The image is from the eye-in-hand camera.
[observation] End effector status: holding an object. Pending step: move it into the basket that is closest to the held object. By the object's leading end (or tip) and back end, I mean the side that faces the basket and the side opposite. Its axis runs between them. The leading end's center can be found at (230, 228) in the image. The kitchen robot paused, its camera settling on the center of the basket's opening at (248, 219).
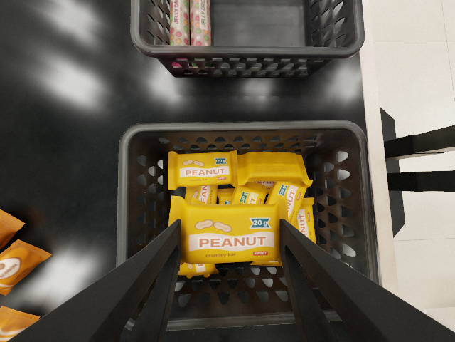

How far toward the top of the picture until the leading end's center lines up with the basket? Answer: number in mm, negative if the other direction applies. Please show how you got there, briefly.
Leading end at (230, 228), basket at (248, 219)
Gap along the axis ≈ 19.8 mm
Pushed straight in, it lands at (228, 222)
Its miss has a component of 2.2 px toward the bottom of the picture
Scale that way ≈ 1.33 px/mm
Offset = 2.2 / 1.33 = 1.7 mm
Answer: 1.7
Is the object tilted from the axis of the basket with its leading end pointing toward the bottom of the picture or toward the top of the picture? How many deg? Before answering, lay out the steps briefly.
Leading end at (230, 228)
10 mm back along its center line: (231, 235)
If it were straight, that would be at (231, 233)
The difference has a component of 2.1 px toward the bottom of the picture
At about 1.74 px/mm, that's 2.1 / 1.74 = 1.2 mm
Its back end leans asin(1.2 / 10) = 7° that way, so its leading end points toward the top of the picture
Answer: Up, 7°
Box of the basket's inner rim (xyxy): [123, 127, 373, 324]
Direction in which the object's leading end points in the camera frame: [-0.05, -0.04, 1.00]
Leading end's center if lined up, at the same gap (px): (253, 226)
